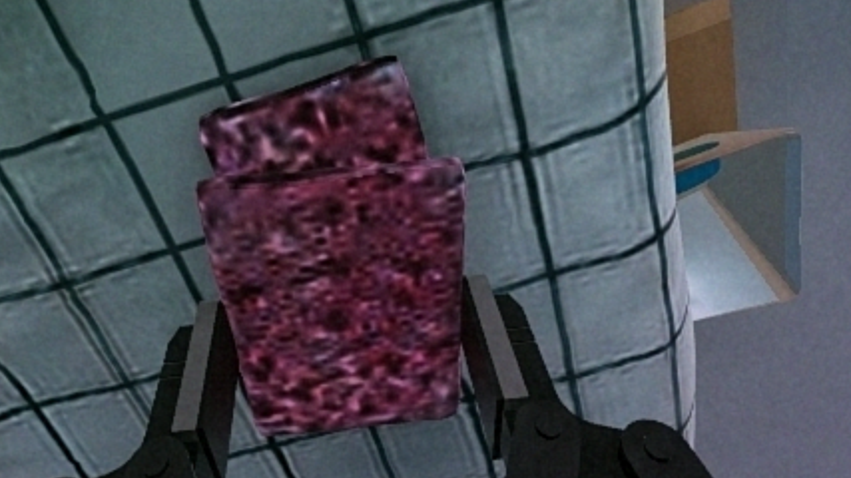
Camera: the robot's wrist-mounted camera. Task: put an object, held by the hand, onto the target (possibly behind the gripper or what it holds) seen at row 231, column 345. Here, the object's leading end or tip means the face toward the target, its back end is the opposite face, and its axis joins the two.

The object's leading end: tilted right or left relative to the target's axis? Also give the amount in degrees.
Left, 1°
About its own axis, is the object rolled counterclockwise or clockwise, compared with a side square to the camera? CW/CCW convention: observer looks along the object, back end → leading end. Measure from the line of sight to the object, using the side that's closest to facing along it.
Counterclockwise
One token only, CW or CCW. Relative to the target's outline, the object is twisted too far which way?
CW
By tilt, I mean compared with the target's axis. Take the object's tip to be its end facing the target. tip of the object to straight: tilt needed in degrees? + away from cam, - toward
+8°
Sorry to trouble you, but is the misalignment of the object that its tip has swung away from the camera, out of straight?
No
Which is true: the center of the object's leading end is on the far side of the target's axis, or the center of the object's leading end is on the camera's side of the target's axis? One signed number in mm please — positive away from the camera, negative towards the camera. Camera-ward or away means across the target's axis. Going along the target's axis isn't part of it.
6.3
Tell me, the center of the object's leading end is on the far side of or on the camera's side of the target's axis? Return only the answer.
Far side
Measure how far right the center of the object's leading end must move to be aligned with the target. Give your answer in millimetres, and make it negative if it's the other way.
0.7
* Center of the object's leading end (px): (345, 308)
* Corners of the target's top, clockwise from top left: (188, 122), (401, 56), (477, 322), (301, 367)
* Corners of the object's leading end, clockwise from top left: (192, 175), (464, 149), (458, 404), (259, 424)
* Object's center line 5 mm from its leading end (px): (346, 322)
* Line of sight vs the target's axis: 33°
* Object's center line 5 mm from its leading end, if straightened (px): (346, 321)
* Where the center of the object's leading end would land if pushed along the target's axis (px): (343, 248)
